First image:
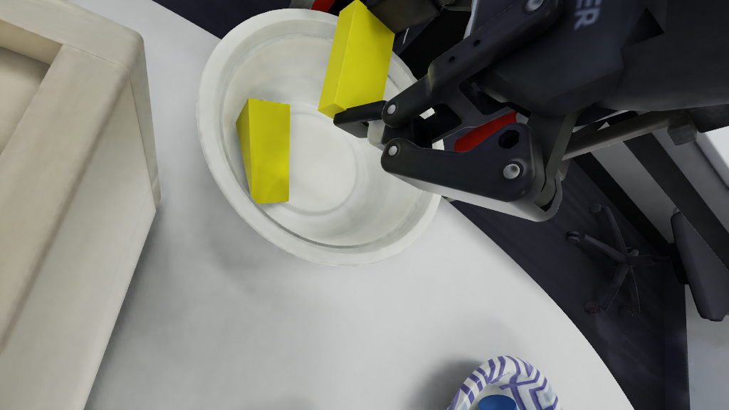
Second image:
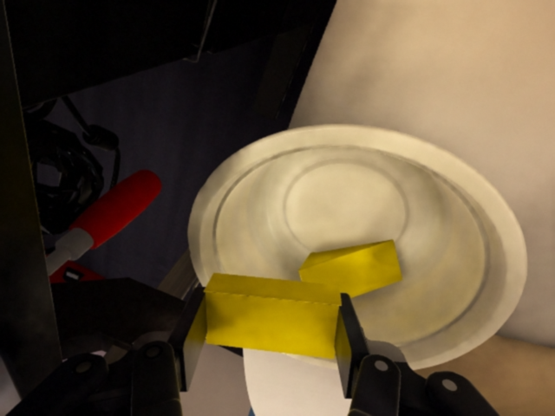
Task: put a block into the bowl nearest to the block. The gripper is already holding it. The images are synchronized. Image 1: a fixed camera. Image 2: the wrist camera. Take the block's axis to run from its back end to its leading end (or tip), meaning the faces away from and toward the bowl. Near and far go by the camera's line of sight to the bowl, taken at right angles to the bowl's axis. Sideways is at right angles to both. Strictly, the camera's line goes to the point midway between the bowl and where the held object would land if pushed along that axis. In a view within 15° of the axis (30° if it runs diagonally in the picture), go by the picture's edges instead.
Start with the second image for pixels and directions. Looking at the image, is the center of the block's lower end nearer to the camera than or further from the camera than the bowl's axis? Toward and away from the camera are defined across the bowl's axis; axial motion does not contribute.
further

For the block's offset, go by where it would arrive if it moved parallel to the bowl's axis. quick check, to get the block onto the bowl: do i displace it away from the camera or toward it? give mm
toward the camera, 11.5 mm
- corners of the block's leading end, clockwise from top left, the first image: (339,11), (377,43), (359,134), (316,110)
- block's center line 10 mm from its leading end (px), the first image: (361,68)
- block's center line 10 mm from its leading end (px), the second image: (271,318)
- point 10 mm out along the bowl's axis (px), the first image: (355,123)
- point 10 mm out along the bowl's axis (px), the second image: (331,298)
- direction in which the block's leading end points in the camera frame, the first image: [-0.67, 0.02, 0.74]
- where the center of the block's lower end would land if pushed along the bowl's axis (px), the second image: (280,284)

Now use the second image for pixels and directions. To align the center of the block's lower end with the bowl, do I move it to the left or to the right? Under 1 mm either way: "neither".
right
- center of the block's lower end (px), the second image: (274,304)

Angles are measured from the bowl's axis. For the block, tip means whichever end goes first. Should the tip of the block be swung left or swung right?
It should be swung right.
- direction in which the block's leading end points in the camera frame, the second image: [0.11, -0.35, 0.93]
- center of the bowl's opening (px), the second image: (333,282)

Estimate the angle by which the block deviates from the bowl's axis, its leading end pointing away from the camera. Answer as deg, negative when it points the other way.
+13.8

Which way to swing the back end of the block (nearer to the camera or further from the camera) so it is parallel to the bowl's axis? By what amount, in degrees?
further, 13.8 degrees

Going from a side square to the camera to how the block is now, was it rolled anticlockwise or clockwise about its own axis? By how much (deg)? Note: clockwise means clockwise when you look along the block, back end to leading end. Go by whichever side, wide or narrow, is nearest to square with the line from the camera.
anticlockwise, 6.5 degrees
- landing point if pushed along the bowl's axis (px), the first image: (339,86)
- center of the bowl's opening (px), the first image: (347,131)
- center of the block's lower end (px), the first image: (349,74)

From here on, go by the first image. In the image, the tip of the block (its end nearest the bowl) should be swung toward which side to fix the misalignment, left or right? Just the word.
right

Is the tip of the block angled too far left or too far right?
Too far left
